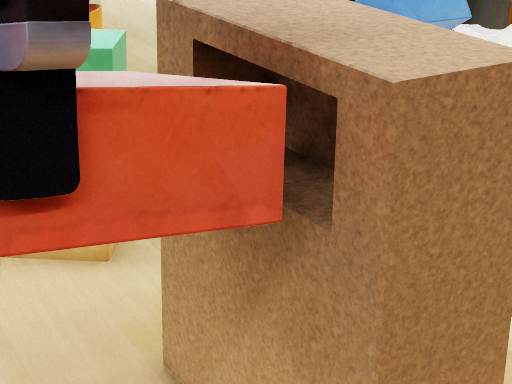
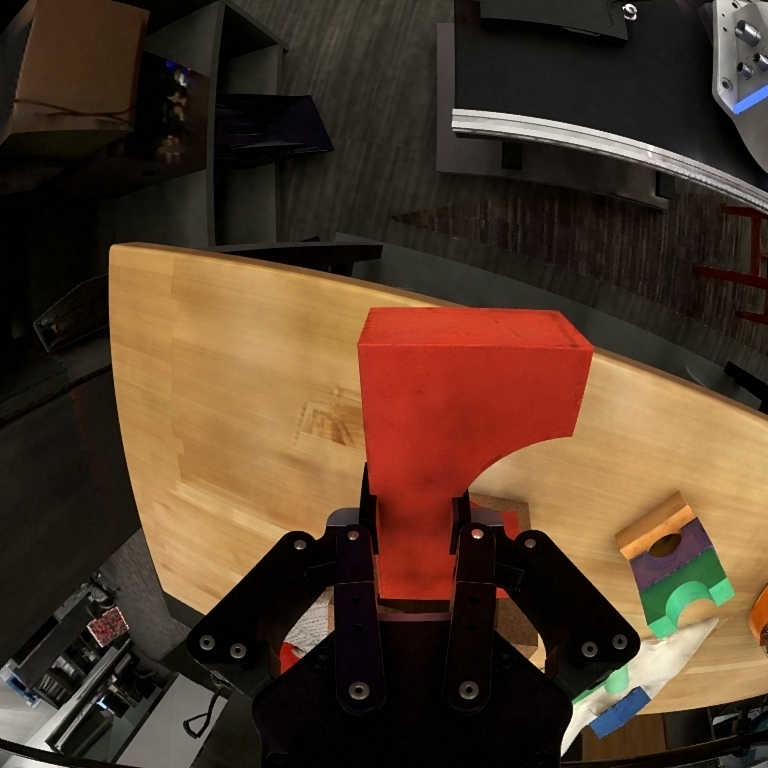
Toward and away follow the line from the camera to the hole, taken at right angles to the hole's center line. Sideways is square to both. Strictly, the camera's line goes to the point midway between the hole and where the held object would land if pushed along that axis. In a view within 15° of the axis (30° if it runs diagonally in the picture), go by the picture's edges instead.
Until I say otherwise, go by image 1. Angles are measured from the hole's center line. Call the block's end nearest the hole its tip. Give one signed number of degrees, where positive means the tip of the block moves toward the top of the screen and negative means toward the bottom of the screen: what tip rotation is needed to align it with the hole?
6

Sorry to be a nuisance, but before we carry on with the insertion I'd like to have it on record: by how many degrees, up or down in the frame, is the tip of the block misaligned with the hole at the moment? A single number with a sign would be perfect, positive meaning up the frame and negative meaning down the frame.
-6°

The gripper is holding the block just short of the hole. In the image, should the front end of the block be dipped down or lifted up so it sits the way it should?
up

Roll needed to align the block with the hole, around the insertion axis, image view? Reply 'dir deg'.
cw 10

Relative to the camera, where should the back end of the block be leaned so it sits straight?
Away from the camera

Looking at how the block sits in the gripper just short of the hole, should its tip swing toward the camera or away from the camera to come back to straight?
Its tip should swing 9° toward the camera.

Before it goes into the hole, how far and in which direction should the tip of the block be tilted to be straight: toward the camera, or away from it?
9° toward the camera
